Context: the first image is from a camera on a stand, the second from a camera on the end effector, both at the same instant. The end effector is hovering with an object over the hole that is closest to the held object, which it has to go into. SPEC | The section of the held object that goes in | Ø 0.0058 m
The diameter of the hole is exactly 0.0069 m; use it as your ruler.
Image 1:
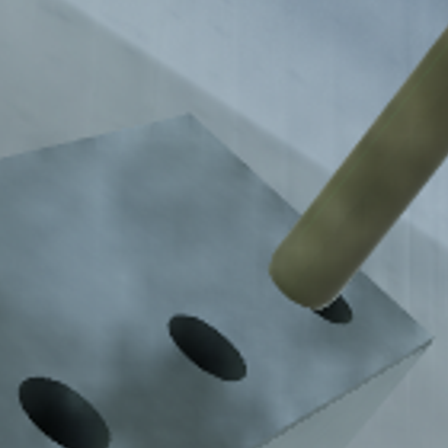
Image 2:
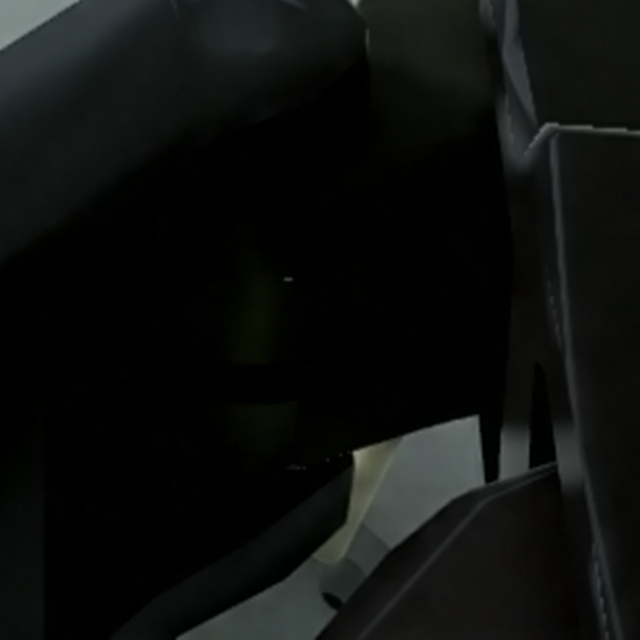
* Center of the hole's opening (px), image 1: (207, 347)
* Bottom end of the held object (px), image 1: (292, 290)
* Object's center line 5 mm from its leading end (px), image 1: (331, 241)
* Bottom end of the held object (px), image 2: (326, 543)
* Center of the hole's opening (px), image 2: (343, 584)
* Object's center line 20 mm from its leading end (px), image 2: (340, 512)
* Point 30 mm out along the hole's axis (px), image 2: (366, 541)
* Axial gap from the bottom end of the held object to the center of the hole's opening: 5.9 mm
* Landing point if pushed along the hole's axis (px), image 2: (322, 551)
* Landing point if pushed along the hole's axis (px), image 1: (248, 347)
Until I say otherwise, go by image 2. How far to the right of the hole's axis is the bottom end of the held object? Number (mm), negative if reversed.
-2.7
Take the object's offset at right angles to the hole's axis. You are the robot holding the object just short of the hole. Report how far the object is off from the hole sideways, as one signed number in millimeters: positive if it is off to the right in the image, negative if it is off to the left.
-2.7 mm
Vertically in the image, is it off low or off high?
High
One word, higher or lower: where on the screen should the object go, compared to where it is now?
lower
